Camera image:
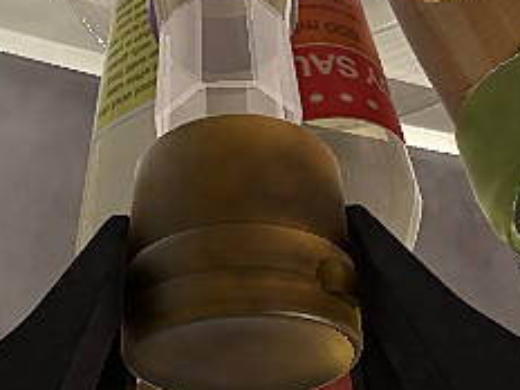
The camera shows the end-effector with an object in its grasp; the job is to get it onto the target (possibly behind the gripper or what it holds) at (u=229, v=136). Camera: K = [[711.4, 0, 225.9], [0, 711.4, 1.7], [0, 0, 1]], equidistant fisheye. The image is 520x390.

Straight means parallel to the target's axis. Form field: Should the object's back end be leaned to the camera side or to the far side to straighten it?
The back end should be leaned 4° to the camera side.
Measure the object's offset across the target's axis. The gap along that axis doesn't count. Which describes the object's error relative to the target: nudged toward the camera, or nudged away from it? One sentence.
It's nudged toward the camera.
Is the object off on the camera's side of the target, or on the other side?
the camera's side
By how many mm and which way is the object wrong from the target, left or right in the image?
1.0 mm right
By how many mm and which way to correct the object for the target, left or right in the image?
1.0 mm left
